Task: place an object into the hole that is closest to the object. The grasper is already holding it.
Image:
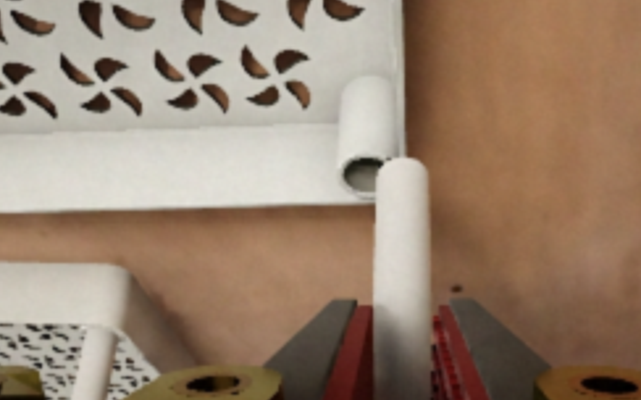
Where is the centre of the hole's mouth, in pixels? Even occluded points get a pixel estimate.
[368, 177]

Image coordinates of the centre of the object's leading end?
[402, 178]

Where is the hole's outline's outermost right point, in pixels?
[392, 177]

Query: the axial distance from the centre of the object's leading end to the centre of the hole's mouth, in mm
8

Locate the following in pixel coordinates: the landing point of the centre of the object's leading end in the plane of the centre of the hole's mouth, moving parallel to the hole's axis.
[403, 149]

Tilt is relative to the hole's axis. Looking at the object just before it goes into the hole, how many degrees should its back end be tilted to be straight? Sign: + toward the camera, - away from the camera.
-5°

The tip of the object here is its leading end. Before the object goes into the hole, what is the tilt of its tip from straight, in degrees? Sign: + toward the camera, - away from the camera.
-5°

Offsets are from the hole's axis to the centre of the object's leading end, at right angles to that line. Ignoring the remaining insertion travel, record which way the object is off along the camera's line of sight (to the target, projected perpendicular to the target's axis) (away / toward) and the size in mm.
Toward, 9 mm

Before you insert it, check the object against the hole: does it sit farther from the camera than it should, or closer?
Closer
